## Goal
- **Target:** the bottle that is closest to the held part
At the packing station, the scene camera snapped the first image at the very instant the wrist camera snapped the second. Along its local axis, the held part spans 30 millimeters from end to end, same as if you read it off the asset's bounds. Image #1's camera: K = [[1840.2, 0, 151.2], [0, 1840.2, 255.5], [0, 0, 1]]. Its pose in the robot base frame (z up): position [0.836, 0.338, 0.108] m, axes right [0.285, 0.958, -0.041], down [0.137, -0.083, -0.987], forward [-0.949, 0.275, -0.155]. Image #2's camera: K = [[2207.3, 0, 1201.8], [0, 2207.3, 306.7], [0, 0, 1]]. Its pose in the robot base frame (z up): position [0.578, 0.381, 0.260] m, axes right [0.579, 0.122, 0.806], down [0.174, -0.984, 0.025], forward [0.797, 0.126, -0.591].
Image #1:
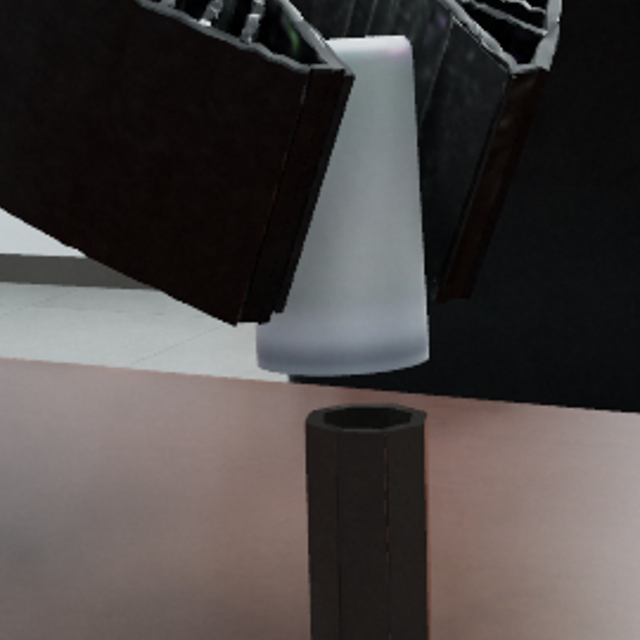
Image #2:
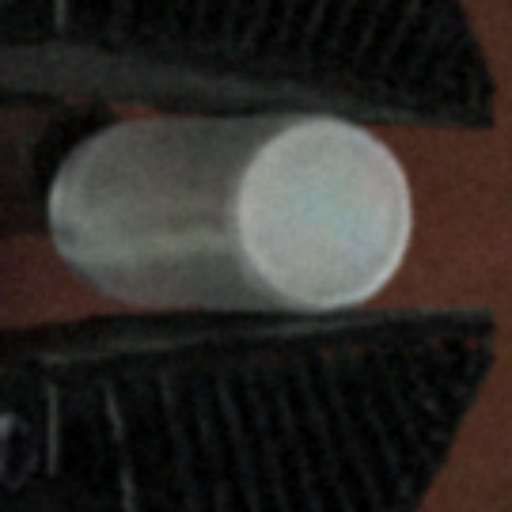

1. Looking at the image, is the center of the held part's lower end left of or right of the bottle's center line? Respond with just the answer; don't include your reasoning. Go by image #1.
left
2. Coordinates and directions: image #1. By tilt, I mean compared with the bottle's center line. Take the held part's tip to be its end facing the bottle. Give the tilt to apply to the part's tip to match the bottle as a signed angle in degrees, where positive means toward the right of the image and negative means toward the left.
-2°
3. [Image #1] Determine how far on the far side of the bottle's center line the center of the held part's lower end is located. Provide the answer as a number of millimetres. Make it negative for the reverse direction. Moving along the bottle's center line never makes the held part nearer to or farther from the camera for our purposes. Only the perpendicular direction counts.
-4.0
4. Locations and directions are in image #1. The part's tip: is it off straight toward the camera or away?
Toward, by 2°.
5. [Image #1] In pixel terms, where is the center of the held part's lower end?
(342, 359)
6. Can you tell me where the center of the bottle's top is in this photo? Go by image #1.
(365, 417)
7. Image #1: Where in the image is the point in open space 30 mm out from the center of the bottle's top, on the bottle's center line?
(358, 108)
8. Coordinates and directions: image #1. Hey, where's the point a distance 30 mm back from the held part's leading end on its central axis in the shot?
(325, 40)
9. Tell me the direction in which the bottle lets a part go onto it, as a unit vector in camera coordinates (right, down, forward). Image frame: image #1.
[0.04, 0.99, 0.15]
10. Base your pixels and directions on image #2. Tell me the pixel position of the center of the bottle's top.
(81, 168)
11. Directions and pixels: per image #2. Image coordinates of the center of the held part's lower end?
(145, 213)
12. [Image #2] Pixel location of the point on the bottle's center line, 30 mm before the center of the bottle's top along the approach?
(271, 163)
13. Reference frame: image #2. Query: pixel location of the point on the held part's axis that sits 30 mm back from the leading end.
(326, 213)
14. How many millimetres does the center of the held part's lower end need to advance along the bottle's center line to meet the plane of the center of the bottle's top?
6.6 mm
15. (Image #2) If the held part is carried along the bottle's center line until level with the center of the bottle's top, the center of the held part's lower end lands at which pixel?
(106, 213)
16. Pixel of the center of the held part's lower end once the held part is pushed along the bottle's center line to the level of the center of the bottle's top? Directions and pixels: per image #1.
(344, 427)
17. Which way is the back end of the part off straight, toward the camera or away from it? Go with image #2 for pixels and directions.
Toward the camera, by 3°.
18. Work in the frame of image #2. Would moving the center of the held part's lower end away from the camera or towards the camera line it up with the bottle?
towards
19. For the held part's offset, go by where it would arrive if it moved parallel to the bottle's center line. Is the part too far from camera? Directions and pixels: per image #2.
Yes
